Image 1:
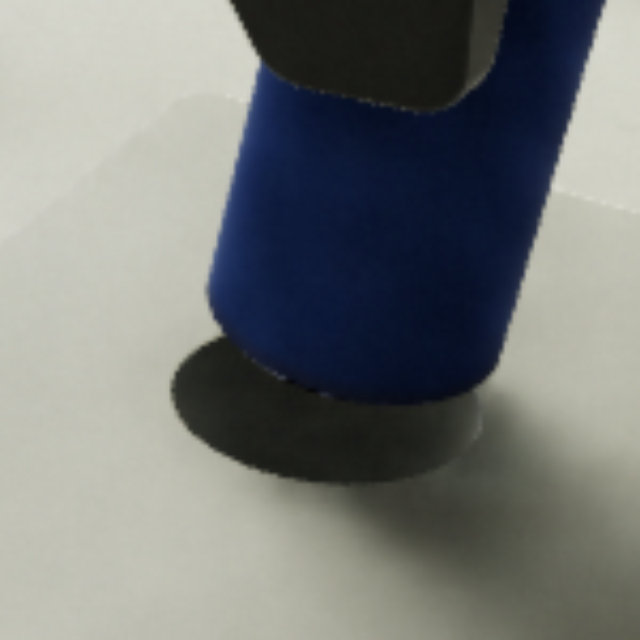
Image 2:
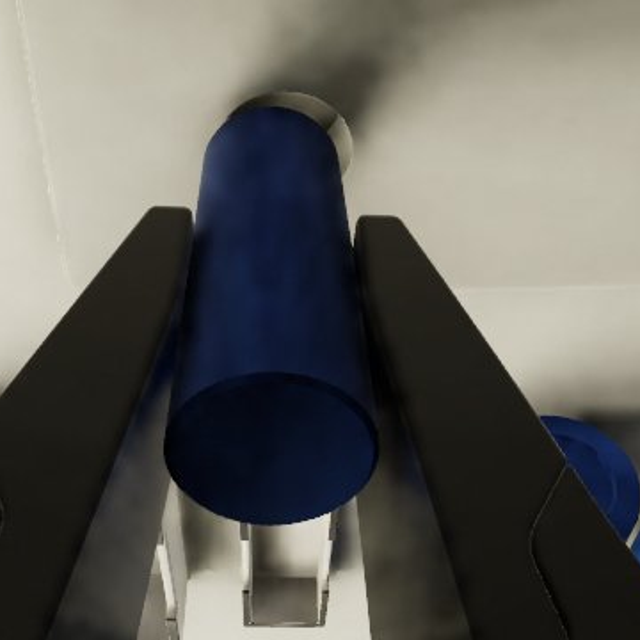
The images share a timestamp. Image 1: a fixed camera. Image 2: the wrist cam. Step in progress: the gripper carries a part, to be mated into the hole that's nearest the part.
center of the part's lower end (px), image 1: [352, 322]
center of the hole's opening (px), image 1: [326, 399]
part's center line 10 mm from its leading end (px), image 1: [393, 168]
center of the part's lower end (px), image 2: [271, 167]
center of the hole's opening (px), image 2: [284, 151]
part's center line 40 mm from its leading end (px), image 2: [271, 383]
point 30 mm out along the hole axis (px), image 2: [287, 319]
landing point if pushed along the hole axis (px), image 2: [270, 148]
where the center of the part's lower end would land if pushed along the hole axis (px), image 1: [345, 387]
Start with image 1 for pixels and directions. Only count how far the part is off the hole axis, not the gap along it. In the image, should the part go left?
Yes
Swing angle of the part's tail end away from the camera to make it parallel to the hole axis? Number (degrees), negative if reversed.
3
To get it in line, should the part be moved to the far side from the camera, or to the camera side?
To the camera side, 1 mm.
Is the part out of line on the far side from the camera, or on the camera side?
On the far side from the camera, 1 mm.
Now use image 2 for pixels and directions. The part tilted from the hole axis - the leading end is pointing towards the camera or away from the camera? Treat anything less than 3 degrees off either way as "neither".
away
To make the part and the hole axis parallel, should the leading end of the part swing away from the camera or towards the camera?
towards
